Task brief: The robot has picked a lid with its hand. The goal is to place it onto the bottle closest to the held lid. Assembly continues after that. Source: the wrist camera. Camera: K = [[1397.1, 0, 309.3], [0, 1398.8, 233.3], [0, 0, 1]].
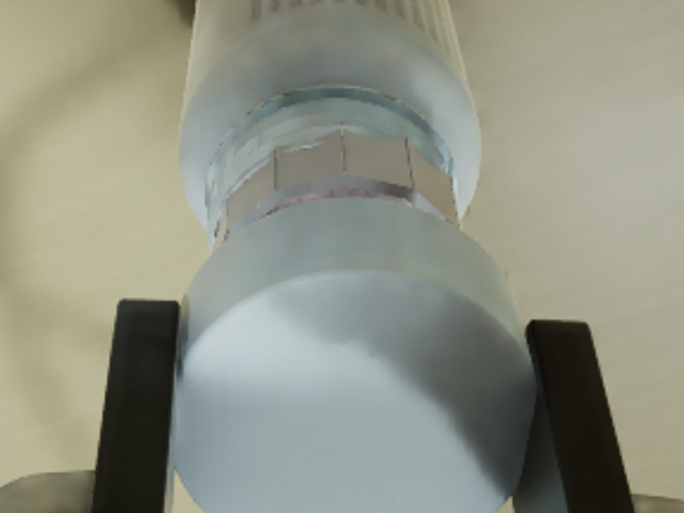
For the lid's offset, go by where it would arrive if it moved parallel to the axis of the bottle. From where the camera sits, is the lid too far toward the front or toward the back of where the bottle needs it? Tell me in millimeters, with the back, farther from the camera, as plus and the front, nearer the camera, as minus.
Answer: -9 mm

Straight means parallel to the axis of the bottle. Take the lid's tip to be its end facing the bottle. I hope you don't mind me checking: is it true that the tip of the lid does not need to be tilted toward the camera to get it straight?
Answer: No
